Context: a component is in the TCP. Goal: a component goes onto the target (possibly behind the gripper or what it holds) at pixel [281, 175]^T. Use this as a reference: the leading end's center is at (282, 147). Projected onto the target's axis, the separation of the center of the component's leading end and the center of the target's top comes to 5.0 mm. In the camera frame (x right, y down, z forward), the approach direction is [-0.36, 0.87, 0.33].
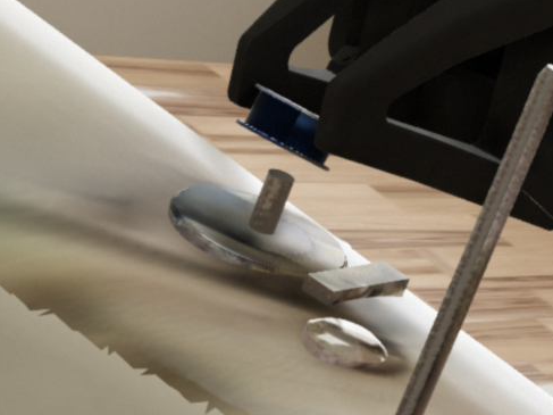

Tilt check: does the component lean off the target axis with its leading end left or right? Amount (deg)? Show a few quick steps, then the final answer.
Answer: Leading end at (282, 147)
10 mm back along its center line: (305, 102)
If it were straight, that would be at (299, 102)
The difference has a component of 6.0 px right
At about 5.05 px/mm, that's 6.0 / 5.05 = 1.2 mm
Its tail end leans asin(1.2 / 10) = 7° that way, so its leading end points left
So: 7 deg left
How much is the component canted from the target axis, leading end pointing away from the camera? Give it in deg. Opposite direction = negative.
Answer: -17
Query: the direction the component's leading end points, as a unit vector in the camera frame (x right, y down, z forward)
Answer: [-0.47, 0.88, 0.02]
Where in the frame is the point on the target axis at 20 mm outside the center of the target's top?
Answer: (316, 85)
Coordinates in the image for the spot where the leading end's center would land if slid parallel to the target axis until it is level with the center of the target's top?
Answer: (273, 169)
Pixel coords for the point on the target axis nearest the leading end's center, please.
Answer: (290, 153)
